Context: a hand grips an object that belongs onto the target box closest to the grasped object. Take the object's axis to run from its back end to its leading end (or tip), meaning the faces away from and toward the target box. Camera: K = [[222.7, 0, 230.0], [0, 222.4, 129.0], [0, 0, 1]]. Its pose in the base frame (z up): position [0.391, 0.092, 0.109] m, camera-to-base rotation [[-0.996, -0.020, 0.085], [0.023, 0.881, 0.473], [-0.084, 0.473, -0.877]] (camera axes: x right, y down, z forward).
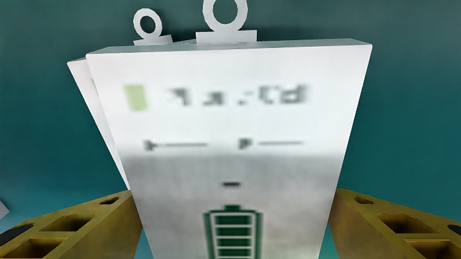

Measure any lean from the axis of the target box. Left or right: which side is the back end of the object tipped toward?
Right
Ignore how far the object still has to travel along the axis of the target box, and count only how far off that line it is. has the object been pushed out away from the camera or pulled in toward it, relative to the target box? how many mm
pulled in toward the camera, 11.6 mm
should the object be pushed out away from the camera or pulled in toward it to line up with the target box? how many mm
pushed out away from the camera, 11.6 mm
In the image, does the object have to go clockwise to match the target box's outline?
No.
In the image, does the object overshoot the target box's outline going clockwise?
Yes.
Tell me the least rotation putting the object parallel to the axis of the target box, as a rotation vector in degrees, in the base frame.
[1, 3, 0]
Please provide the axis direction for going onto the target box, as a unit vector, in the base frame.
[0.00, 0.00, -1.00]
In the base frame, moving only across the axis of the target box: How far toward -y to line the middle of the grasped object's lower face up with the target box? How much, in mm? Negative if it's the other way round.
-4.2
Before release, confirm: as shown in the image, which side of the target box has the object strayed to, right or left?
Right
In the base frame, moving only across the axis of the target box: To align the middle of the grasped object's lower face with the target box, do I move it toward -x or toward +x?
+x
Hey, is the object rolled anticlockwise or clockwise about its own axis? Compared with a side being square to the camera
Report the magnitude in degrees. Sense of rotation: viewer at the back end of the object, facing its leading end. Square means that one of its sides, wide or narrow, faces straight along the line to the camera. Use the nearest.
anticlockwise, 2°
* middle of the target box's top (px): (185, 172)
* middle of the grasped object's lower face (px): (233, 194)
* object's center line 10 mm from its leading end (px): (232, 211)
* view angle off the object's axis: 45°
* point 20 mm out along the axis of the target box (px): (174, 198)
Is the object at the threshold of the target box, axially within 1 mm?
no
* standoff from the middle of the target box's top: 19.6 mm
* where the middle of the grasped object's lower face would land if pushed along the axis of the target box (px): (235, 167)
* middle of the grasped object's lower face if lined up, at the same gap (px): (174, 198)
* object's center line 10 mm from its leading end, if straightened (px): (231, 211)
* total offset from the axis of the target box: 28.8 mm
